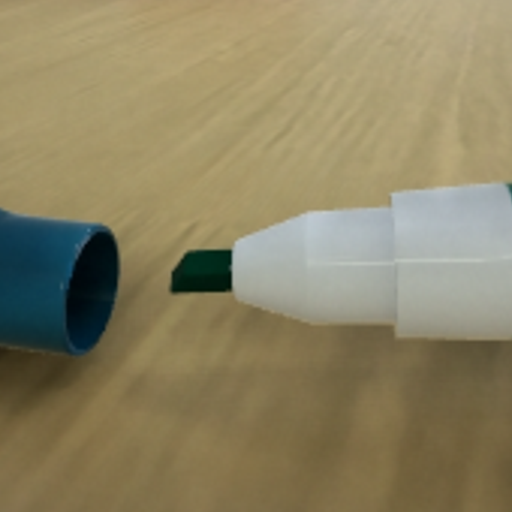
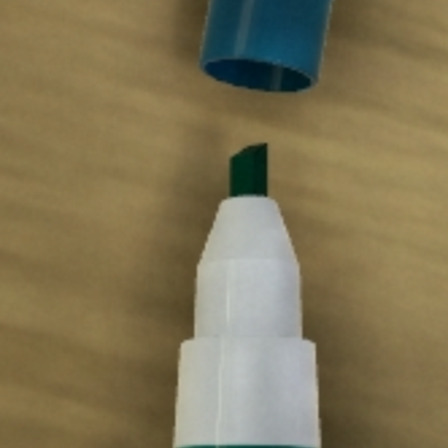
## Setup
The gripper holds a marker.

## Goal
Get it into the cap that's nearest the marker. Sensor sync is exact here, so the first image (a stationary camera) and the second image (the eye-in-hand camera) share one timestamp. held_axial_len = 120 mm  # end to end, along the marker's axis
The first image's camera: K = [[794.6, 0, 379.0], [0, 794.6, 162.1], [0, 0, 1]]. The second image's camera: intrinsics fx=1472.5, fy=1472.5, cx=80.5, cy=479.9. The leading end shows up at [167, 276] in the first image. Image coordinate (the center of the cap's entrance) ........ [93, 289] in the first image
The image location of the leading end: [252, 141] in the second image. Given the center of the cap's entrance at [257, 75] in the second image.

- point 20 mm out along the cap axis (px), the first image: [270, 312]
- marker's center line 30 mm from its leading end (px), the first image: [442, 266]
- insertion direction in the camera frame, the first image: [-0.99, -0.11, 0.07]
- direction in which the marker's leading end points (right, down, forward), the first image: [-1.00, 0.03, -0.03]
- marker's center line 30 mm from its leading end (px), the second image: [250, 392]
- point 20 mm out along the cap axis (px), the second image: [229, 239]
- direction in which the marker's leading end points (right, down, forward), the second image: [0.02, -1.00, 0.06]
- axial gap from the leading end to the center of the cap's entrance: 8 mm
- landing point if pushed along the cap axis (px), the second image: [264, 71]
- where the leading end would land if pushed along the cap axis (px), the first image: [93, 267]

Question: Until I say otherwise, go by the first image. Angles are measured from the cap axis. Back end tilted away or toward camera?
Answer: away

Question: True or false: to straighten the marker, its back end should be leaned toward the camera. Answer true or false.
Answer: true

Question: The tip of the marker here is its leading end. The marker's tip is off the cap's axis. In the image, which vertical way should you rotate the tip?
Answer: Up

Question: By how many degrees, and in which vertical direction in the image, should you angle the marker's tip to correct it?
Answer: 9° up

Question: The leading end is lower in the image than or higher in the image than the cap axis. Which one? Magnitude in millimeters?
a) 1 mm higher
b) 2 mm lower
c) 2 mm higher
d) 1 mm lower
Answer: c

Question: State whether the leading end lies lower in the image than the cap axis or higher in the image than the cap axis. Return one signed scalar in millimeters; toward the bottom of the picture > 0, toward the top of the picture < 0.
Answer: -2
